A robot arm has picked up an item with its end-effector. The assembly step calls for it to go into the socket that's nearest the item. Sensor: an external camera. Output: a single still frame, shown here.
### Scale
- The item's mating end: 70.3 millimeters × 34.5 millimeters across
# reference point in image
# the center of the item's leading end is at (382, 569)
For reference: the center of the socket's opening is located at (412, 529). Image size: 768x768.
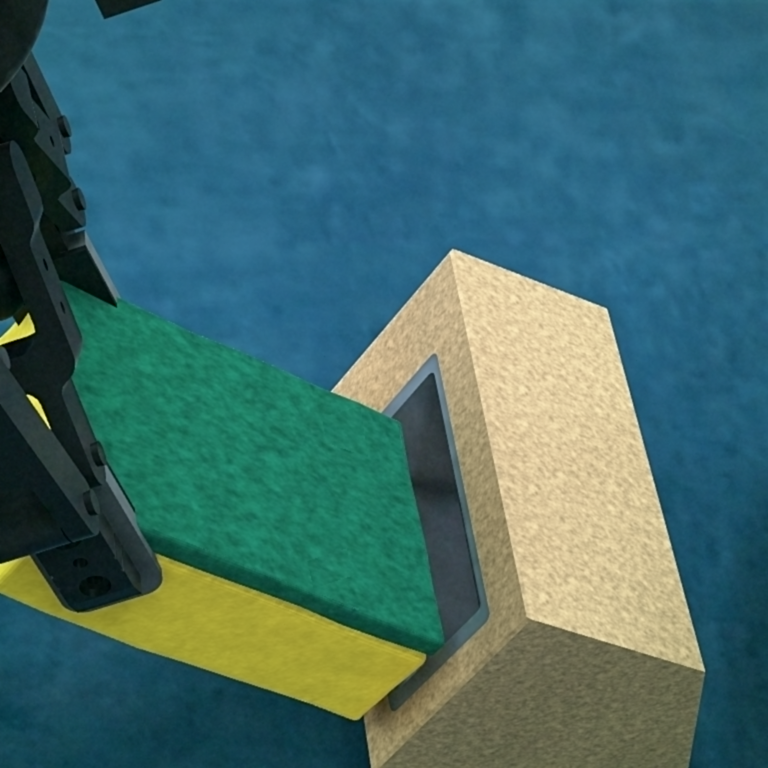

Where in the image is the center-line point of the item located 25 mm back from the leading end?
(297, 536)
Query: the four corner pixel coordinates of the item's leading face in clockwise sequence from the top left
(322, 501), (405, 420), (450, 646), (358, 726)
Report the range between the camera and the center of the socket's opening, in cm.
54.8 cm
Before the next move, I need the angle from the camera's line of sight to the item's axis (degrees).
57
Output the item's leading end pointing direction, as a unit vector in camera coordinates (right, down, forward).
[0.78, 0.35, 0.52]
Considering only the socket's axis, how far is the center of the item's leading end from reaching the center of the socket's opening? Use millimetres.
2.7 mm
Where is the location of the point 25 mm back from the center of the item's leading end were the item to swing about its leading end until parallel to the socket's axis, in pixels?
(292, 542)
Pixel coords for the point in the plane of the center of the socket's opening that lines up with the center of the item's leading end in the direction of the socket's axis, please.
(391, 572)
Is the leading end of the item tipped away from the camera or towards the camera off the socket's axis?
away
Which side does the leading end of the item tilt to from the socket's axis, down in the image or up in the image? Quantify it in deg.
4 degrees down
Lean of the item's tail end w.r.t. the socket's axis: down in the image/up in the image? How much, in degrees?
4 degrees up
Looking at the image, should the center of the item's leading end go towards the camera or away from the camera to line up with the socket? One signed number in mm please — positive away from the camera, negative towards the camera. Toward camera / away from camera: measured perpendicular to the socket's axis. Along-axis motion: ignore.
-3.4
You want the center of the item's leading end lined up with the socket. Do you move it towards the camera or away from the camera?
towards
